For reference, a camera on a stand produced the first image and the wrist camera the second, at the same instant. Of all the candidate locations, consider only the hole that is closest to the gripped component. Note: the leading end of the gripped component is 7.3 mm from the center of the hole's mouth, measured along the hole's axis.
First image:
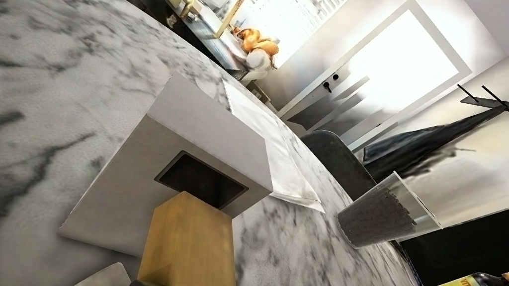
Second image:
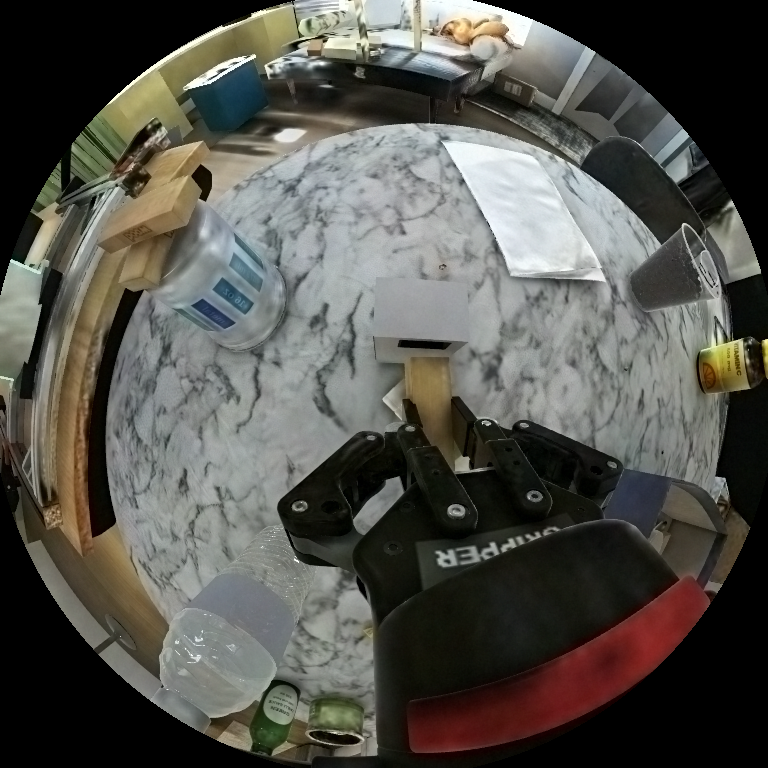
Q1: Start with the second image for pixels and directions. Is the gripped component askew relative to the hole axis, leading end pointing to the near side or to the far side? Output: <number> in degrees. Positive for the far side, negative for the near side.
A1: 0
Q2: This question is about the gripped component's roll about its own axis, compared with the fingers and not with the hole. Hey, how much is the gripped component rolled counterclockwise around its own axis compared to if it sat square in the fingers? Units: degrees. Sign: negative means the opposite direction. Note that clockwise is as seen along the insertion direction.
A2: -10
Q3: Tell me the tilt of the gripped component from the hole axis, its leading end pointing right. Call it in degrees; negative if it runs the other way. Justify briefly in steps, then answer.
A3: Leading end at (426,359)
30 mm back along its center line: (429,407)
If it were straight, that would be at (425,407)
The difference has a component of 4.1 px right
At about 1.62 px/mm, that's 4.1 / 1.62 = 2.5 mm
Its rear end leans asin(2.5 / 30) = 5° that way, so its leading end points left
Answer: -5
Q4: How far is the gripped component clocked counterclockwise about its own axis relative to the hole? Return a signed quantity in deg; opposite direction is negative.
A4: -10
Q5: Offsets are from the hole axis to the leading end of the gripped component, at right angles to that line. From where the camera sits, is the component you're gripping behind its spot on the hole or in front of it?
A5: Behind
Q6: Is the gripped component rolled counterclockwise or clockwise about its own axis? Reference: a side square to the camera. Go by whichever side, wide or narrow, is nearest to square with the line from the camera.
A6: clockwise
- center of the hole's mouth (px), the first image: (203,184)
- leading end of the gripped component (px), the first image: (196,212)
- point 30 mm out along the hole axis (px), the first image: (189,270)
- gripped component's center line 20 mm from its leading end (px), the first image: (191,272)
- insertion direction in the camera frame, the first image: [-0.07, -0.61, 0.79]
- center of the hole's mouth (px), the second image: (423,344)
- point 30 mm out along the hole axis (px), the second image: (422,394)
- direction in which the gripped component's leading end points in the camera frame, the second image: [-0.04, -0.99, 0.11]
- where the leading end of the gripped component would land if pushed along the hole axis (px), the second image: (426,347)
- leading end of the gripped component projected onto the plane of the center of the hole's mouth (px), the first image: (198,196)
